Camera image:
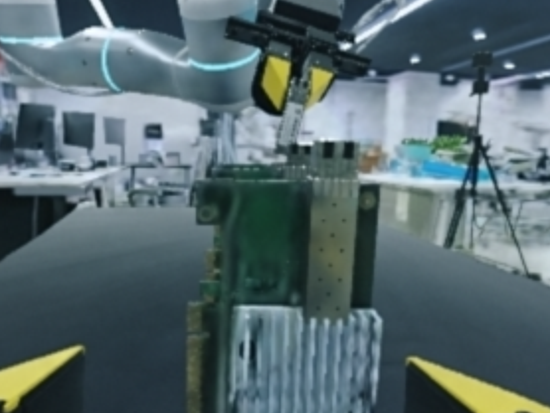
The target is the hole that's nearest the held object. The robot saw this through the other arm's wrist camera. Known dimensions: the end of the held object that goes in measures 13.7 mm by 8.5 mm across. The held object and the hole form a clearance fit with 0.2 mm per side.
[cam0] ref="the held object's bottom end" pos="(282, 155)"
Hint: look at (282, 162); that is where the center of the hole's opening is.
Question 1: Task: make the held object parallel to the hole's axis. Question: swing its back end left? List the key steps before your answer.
Leading end at (282, 155)
50 mm back along its center line: (298, 90)
If it were straight, that would be at (285, 83)
The difference has a component of 14.4 px right
At about 1.42 px/mm, that's 14.4 / 1.42 = 10.1 mm
Its back end leans asin(10.1 / 50) = 12° that way, so its leading end points left
=> Yes

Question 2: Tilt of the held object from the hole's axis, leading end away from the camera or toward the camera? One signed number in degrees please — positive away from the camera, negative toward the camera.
-16

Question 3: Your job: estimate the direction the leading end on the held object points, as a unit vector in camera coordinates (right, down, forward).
[-0.25, 0.96, -0.12]

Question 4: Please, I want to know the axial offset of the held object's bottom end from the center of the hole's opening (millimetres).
4.4 mm

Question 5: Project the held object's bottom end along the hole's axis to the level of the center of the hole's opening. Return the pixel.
(282, 162)
